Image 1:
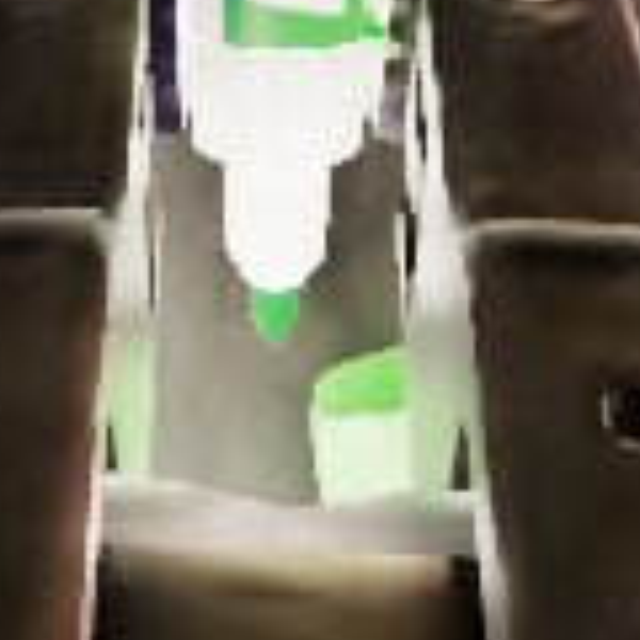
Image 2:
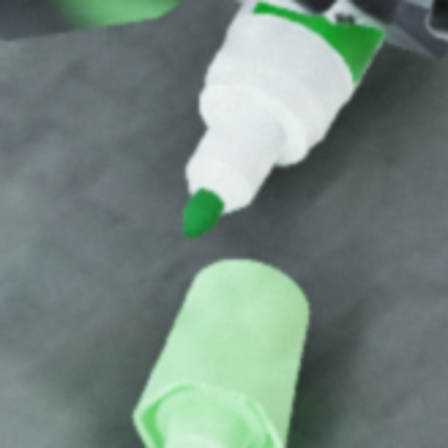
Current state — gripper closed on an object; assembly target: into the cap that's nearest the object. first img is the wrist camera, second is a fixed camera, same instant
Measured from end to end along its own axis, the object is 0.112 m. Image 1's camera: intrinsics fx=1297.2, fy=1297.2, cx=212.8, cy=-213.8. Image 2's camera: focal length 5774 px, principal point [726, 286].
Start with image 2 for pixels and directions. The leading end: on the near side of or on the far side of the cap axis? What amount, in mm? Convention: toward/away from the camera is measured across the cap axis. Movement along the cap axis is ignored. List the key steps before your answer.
Image 2: leading end at [189, 235], cap at [250, 302]
Image 1: leading end at [274, 340], cap at [385, 381]
Let g be the gap along the axis, d the offset away from image 2's camera, and s the offset to the right in image 2
s ≈ -9.8 mm
In image 2 it looks 5.8 mm out along the axis: 0.73 g - 0.68 d - 0.01 s = 5.8
In image 1 it looks 5.2 mm out along the axis: 0.93 g + 0.35 d + 0.09 s = 5.2
Solving: g = 6.9 mm, d = -1.0 mm
So: Near side, 1.0 mm
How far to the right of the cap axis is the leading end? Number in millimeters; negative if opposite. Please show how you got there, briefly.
Leading end at [189, 235], cap at [250, 302]
Gap along the axis ≈ 6.9 mm
Pushed straight in, it lands at [176, 273]
Its miss has a component of 78.7 px left
Scale that way ≈ 8.02 px/mm
Offset = 78.7 / 8.02 = 9.8 mm
So: -9.8
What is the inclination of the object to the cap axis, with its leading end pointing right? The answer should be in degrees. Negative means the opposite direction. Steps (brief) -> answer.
Leading end at [189, 235]
30 mm back along its center line: [289, 63]
If it were straight, that would be at [241, 74]
The difference has a component of 41.5 px right
At about 7.78 px/mm, that's 41.5 / 7.78 = 5.3 mm
Its back end leans asin(5.3 / 30) = 10° that way, so its leading end points left
So: -10
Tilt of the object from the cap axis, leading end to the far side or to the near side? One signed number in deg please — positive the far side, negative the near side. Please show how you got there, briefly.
Leading end at [189, 235]
30 mm back along its center line: [289, 63]
If it were straight, that would be at [241, 74]
The difference has a component of 30.9 px to the near side
At about 5.49 px/mm, that's 30.9 / 5.49 = 5.6 mm
Its back end leans asin(5.6 / 30) = 11° that way, so its leading end points to the far side
So: 11
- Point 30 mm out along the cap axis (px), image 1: [317, 69]
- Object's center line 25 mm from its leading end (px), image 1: [277, 78]
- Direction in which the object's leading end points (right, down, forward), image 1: [0.00, 1.00, 0.08]
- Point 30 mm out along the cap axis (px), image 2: [301, 139]
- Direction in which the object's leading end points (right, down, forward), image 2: [-0.38, 0.74, -0.56]
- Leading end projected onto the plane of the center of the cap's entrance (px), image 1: [290, 415]
